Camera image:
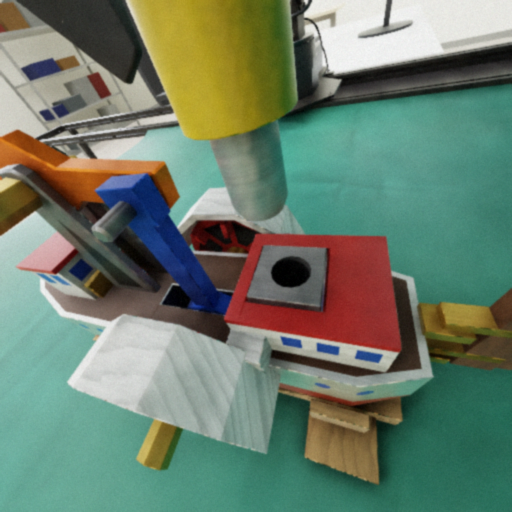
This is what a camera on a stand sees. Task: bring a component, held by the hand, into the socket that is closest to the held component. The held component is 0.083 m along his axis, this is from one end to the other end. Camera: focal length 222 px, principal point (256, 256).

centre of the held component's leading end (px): (262, 206)
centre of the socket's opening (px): (290, 271)
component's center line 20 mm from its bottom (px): (240, 121)
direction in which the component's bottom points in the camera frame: [0.23, 0.67, 0.71]
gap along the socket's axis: 33 mm
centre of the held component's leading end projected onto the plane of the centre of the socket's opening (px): (280, 281)

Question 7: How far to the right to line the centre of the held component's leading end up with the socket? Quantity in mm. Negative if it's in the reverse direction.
4

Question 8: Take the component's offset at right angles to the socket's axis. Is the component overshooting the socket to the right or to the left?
left

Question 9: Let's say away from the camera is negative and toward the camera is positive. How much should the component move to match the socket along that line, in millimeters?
-4 mm

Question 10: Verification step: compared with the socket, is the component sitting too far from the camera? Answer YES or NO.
NO

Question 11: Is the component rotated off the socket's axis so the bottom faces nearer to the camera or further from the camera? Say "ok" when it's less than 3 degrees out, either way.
ok
